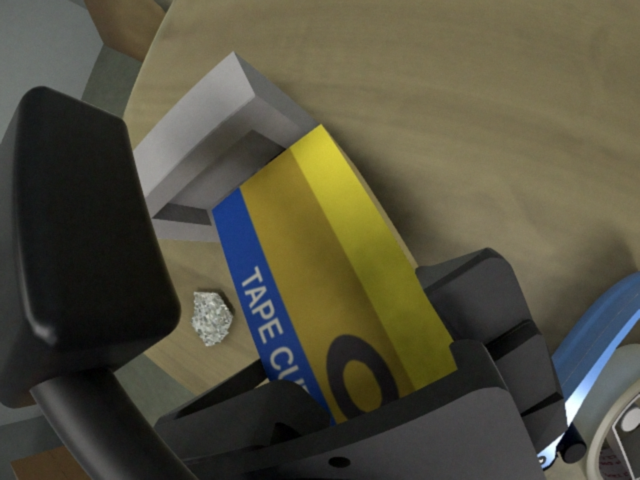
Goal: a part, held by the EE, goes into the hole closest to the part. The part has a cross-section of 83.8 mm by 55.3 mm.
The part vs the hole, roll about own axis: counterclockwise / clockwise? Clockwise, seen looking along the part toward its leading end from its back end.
Clockwise

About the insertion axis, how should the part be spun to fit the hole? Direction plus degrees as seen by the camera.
CCW 3.1°

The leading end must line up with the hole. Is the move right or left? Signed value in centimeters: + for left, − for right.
+3.43

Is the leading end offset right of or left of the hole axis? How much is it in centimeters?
Right, 3.43 cm

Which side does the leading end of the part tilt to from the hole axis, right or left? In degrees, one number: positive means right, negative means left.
+1.1

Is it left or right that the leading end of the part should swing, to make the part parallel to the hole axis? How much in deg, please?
Left, 1.1°

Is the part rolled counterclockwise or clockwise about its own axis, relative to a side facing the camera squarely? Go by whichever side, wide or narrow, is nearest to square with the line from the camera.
Counterclockwise

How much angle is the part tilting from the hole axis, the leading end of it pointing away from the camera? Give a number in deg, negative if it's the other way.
+12.8

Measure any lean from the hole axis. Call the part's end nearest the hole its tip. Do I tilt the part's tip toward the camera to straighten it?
Yes.

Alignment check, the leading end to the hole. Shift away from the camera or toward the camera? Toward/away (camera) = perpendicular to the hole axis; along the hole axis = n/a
Toward

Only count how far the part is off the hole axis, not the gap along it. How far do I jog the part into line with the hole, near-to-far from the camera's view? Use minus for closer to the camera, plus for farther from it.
-13.9 mm
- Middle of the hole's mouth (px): (227, 186)
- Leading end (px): (287, 186)
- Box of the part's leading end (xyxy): [211, 123, 356, 234]
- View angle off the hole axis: 61.4°
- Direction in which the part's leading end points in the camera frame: [-0.40, -0.81, 0.44]
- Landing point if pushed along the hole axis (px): (281, 174)
